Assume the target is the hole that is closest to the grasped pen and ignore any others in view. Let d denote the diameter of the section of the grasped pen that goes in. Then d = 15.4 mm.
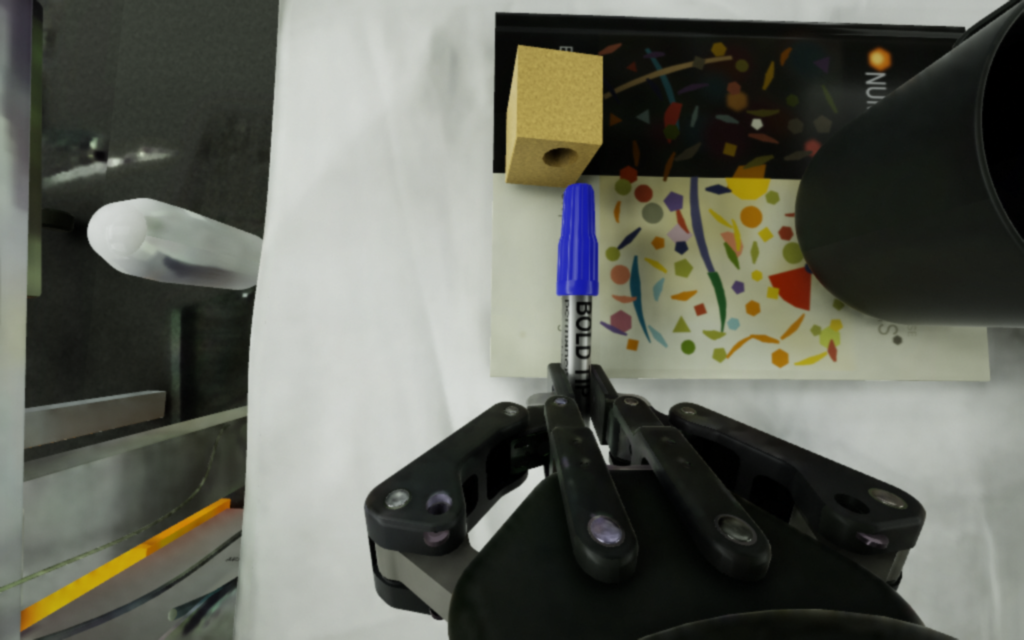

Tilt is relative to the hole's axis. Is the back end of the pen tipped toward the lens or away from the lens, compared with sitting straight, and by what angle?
Away from the lens, 5°

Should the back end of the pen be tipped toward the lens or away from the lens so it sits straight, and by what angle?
Toward the lens, 5°

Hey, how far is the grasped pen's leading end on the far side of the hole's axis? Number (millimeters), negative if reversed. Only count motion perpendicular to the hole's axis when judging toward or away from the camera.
-0.4

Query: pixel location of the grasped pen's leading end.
(579, 187)

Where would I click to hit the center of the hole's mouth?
(560, 157)

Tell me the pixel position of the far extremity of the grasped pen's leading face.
(578, 192)

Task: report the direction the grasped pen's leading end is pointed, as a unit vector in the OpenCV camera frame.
[0.01, -1.00, -0.03]

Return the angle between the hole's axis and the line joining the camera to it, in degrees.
61 degrees

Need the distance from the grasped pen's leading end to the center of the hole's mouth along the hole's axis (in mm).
15.1 mm

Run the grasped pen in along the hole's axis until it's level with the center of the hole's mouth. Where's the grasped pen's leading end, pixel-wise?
(579, 156)
